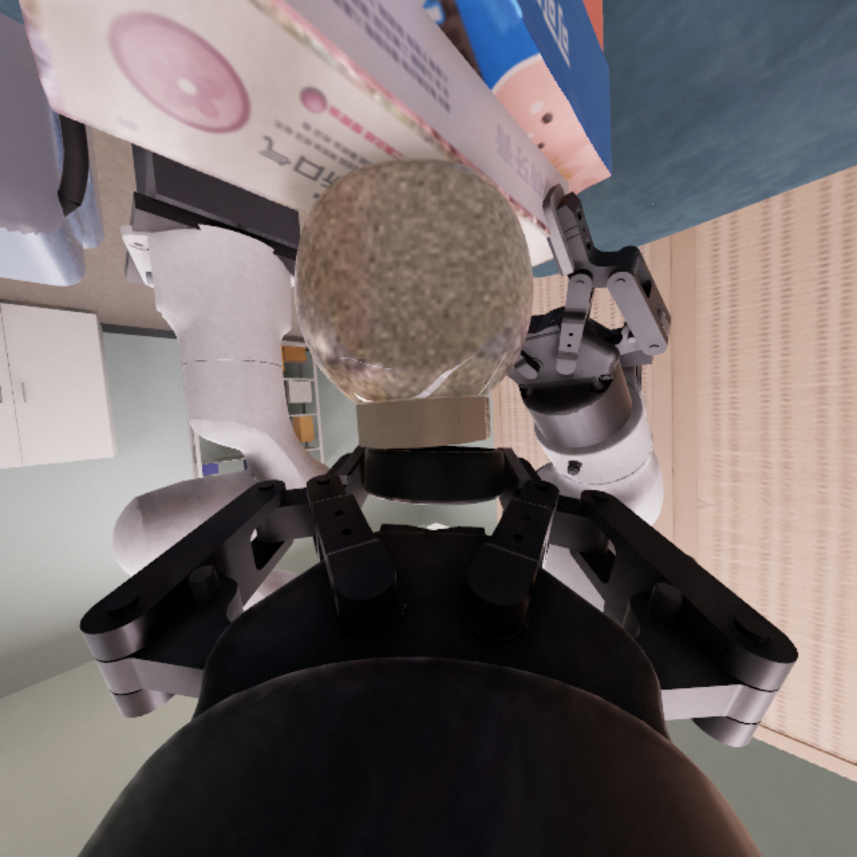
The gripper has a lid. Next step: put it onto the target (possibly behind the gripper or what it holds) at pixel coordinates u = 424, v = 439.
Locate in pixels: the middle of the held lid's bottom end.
(434, 447)
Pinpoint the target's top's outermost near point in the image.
(423, 447)
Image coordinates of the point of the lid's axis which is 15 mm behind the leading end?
(433, 478)
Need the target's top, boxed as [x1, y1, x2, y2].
[359, 433, 490, 448]
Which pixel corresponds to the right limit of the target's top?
(490, 435)
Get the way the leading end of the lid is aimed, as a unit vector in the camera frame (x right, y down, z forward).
[0.02, -1.00, 0.02]
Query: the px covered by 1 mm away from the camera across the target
0.2
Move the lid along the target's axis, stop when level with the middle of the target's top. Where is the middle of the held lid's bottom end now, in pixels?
(433, 436)
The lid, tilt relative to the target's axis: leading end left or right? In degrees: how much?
5° right
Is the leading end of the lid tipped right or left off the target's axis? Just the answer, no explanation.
right
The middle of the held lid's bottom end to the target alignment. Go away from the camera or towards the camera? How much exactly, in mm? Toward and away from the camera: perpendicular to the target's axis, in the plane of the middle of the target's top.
Hard to tell from this view: somewhere between 14.0 mm towards and 11.0 mm away. A closer look or another angle would help.
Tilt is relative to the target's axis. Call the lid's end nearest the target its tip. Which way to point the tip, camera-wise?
Toward the camera.
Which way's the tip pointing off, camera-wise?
Away from the camera.
